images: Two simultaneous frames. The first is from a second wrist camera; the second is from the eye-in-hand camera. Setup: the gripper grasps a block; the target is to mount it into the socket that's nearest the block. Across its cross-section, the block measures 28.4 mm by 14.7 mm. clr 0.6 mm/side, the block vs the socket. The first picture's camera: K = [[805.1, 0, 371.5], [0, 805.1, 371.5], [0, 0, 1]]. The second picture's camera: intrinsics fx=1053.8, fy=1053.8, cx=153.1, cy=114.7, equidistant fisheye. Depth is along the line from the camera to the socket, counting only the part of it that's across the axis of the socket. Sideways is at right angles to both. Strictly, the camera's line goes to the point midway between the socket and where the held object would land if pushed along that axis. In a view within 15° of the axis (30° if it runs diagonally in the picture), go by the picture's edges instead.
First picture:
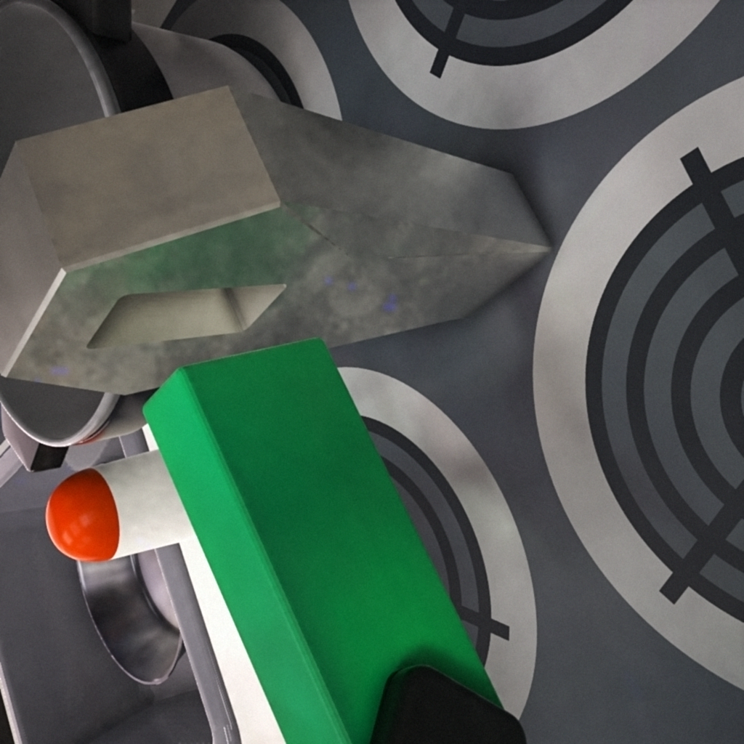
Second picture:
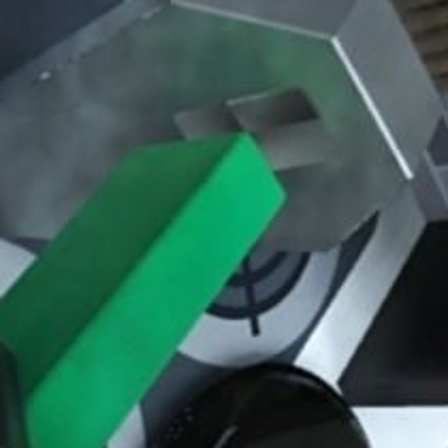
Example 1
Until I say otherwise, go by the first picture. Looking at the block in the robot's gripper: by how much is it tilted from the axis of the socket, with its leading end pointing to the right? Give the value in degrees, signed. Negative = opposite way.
-2
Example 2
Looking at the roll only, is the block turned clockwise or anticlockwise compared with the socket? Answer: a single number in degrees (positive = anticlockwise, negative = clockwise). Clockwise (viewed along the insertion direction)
0
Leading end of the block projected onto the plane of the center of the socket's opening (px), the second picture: (232, 135)
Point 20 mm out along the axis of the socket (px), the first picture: (236, 429)
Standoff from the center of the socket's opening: 9.7 mm
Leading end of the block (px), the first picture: (234, 368)
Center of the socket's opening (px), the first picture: (190, 315)
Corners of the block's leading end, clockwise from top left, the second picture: (131, 145), (249, 126), (290, 196), (172, 208)
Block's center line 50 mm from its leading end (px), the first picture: (371, 666)
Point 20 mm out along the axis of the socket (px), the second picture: (203, 211)
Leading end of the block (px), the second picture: (208, 170)
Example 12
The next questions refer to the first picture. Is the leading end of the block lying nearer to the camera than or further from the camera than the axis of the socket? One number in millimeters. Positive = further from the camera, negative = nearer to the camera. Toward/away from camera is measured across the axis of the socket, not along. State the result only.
3.4
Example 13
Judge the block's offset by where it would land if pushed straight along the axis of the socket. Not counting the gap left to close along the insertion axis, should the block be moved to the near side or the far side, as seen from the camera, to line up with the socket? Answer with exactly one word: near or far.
near
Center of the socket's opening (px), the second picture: (254, 135)
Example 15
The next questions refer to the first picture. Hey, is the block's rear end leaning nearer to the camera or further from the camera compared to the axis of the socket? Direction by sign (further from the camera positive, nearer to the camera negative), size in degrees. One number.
3
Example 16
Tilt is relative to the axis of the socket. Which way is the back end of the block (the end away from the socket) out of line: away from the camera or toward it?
Away from the camera
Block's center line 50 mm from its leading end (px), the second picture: (36, 382)
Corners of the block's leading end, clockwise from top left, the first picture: (176, 364), (324, 333), (279, 372), (136, 407)
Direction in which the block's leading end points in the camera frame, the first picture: [-0.44, -0.88, 0.19]
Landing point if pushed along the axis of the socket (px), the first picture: (212, 316)
